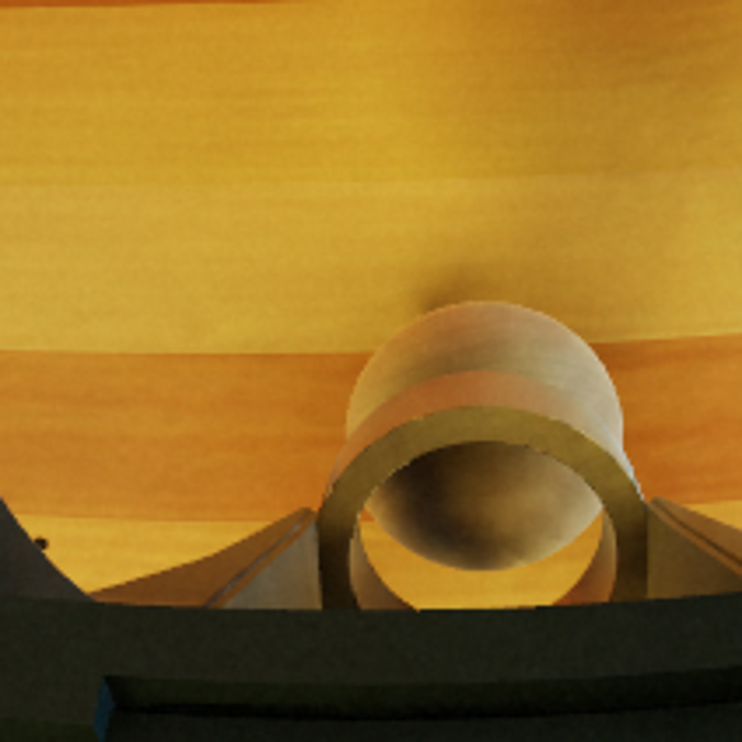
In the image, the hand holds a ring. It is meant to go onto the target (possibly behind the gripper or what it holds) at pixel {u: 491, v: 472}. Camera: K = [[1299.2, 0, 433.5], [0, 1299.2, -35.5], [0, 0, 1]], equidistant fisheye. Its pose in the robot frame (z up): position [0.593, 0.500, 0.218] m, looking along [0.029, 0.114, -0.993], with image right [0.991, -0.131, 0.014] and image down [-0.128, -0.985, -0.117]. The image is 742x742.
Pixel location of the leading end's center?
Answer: (481, 517)
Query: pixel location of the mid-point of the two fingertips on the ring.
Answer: (474, 532)
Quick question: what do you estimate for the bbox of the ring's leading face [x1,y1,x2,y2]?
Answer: [324, 370, 637, 653]
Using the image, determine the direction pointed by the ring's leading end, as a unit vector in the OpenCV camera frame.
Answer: [0.02, 0.04, 1.00]
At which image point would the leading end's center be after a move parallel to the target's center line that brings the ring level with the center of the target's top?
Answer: (480, 510)
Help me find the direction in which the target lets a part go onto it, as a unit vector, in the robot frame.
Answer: [0.00, 0.00, -1.00]
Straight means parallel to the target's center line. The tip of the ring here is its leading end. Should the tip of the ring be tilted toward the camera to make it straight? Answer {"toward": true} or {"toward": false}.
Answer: {"toward": false}
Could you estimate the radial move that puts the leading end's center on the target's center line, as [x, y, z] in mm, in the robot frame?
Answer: [2.2, 5.2, 0.0]
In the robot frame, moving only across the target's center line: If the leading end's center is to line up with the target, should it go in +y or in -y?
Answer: +y
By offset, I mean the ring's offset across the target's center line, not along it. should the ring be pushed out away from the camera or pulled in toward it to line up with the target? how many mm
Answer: pulled in toward the camera, 5.1 mm
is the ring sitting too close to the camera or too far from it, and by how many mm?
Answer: too far from the camera, 5.1 mm
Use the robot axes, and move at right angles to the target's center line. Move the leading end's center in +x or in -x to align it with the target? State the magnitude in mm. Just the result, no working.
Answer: +x, 2.2 mm
